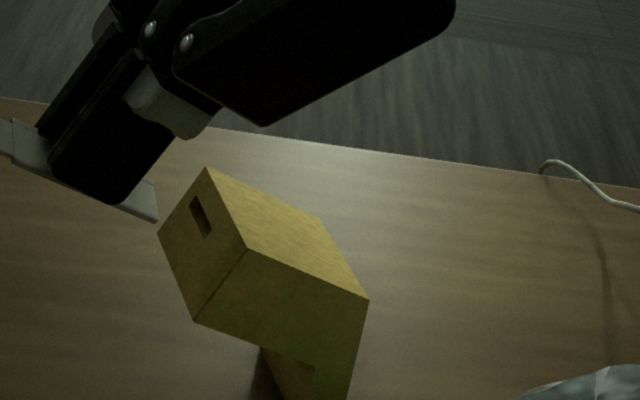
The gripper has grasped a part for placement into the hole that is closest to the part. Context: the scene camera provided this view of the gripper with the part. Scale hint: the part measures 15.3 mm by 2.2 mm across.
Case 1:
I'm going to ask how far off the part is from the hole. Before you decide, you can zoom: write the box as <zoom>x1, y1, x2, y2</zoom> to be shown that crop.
<zoom>0, 40, 320, 360</zoom>
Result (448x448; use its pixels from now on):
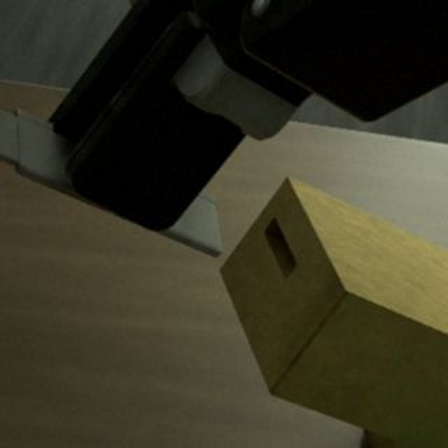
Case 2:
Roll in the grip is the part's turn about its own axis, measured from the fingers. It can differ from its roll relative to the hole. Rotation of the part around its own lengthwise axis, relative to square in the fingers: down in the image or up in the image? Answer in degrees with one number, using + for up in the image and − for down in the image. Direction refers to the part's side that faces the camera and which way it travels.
-15
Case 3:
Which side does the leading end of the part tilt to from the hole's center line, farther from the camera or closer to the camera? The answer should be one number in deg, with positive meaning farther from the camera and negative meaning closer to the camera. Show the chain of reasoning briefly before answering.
If it were straight, the part would be seen about 62° from end-on
It's seen about 61° from end-on
Its tail end leans 62 - 61 = 1° closer to the camera, so its leading end points farther from the camera
=> 1
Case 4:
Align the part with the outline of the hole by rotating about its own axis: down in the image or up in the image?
up
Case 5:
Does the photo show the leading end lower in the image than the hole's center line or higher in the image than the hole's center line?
lower
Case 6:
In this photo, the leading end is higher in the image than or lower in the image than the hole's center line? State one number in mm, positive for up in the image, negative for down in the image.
-1.4
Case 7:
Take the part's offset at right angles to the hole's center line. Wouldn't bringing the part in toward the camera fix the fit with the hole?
No
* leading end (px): x=216, y=228
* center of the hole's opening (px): x=280, y=247
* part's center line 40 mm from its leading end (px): x=34, y=149
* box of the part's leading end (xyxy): [209, 196, 224, 260]
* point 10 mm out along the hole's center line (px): x=240, y=230
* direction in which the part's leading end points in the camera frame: [0.72, 0.35, 0.60]
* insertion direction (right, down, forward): [0.73, 0.35, 0.58]
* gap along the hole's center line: 17.1 mm
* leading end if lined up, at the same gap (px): x=210, y=217
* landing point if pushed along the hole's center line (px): x=287, y=258
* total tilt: 1 degree
